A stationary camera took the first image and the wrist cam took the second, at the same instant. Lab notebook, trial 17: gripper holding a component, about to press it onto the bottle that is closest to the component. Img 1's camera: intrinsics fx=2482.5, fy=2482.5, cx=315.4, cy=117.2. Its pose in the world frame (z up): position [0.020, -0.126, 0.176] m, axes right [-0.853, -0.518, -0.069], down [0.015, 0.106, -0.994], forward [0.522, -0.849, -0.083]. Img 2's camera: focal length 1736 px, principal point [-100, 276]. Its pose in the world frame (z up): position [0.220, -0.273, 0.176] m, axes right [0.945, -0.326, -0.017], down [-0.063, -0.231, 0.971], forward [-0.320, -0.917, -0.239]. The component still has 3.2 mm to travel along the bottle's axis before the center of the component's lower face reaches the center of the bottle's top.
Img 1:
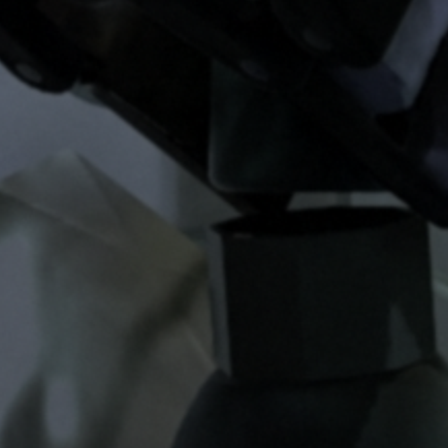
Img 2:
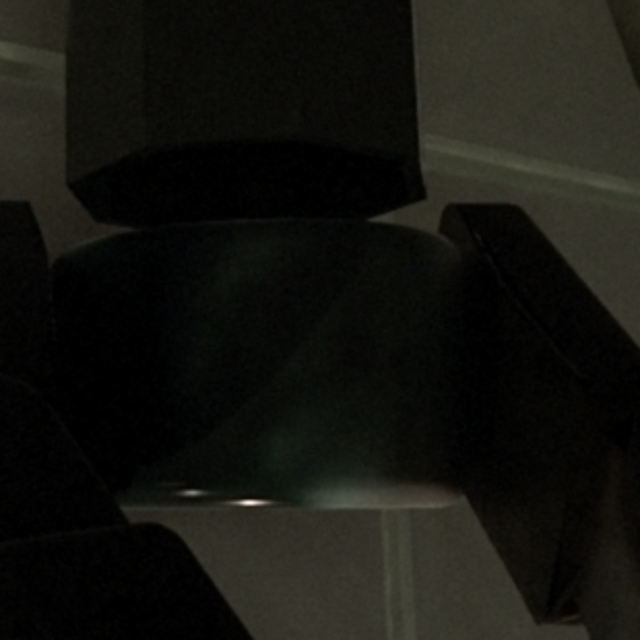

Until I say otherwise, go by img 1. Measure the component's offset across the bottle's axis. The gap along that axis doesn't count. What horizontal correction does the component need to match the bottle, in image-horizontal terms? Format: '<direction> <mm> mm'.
left 4 mm

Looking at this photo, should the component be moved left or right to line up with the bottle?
It should be moved left.

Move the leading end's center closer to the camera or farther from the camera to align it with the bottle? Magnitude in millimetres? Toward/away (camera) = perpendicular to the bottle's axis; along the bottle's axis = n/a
Closer, 4 mm

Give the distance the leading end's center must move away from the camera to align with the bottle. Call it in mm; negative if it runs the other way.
-4

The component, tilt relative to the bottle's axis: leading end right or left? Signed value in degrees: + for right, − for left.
-5

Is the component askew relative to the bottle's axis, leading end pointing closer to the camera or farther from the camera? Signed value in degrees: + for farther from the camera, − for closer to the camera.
-6

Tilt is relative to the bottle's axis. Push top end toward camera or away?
toward
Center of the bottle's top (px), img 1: [314, 220]
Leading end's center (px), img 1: [337, 192]
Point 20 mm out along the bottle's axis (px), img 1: [304, 77]
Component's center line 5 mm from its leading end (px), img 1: [338, 156]
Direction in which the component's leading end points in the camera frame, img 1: [-0.02, 1.00, -0.01]
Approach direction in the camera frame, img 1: [0.07, 0.99, 0.08]
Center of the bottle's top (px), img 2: [249, 193]
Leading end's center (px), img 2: [250, 245]
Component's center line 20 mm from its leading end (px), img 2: [256, 470]
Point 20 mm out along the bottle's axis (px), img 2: [256, 422]
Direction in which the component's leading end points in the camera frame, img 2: [0.00, -0.99, 0.11]
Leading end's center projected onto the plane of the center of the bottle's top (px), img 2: [249, 210]
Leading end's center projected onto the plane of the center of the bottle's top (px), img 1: [339, 214]

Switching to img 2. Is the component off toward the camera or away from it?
away

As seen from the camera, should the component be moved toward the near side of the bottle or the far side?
near
